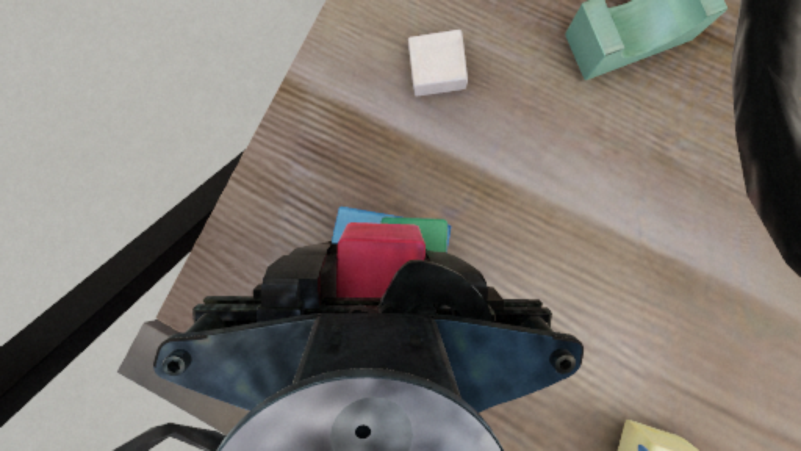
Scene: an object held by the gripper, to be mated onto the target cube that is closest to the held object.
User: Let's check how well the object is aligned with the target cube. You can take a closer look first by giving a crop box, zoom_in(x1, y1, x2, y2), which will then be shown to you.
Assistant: zoom_in(300, 150, 540, 390)
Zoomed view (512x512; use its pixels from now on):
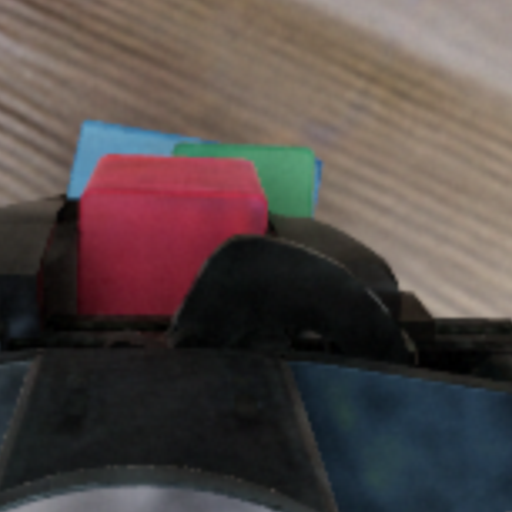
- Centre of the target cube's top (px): (239, 216)
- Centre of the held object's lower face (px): (171, 232)
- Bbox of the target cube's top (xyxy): [162, 140, 316, 294]
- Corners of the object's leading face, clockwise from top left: (97, 149), (254, 158), (242, 311), (91, 304)
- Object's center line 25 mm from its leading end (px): (171, 274)
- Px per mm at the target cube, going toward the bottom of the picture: 5.0
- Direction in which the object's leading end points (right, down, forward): [-0.05, -0.19, 0.98]

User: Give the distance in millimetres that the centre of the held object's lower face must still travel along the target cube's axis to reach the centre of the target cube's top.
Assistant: Unclear from nearly end-on: roughly 1 to 19 mm. A side view would settle it.
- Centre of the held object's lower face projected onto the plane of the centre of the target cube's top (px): (178, 231)

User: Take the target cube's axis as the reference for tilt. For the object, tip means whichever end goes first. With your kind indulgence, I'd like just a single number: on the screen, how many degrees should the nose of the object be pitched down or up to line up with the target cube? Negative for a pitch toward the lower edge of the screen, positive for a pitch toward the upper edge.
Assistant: -15.2°

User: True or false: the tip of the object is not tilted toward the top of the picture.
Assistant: False

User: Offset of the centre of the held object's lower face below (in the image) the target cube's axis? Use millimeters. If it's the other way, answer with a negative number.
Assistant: +3.1

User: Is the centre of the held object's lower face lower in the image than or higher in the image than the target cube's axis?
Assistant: Lower

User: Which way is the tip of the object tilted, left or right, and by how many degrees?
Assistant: Left, 8.5 degrees

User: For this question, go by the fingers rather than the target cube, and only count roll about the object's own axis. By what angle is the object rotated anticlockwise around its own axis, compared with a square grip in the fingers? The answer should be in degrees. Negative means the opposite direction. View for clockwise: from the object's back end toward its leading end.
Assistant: -1.9
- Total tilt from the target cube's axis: 17.5°
